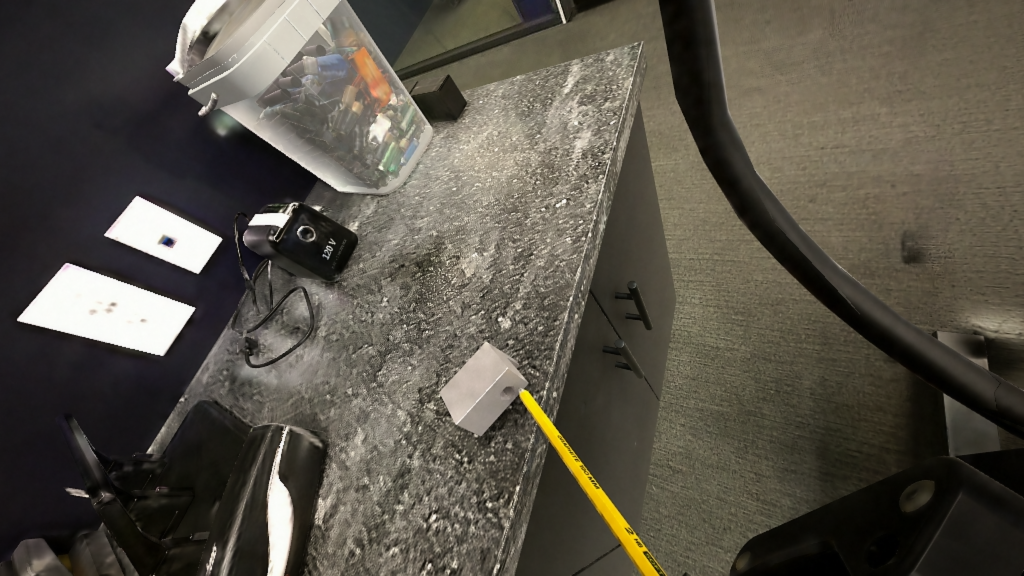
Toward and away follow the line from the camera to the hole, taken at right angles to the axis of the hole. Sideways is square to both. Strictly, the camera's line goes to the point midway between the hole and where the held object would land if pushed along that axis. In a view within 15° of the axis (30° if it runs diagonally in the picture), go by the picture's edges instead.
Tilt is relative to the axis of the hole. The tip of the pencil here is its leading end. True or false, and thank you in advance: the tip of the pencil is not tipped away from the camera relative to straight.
False
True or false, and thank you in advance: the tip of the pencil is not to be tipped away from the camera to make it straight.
True
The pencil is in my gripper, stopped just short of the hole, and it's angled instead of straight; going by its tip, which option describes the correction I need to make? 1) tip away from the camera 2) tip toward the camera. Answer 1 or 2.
2
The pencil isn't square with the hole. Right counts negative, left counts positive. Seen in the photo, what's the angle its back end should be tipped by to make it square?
-2°
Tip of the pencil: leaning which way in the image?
Right
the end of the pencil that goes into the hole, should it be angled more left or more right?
left
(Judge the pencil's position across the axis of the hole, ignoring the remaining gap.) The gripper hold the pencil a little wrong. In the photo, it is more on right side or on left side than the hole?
Right side
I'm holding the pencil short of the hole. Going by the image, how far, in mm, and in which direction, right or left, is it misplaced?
8.8 mm, right
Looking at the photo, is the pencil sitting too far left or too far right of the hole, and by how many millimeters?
Too far right, 8.8 mm
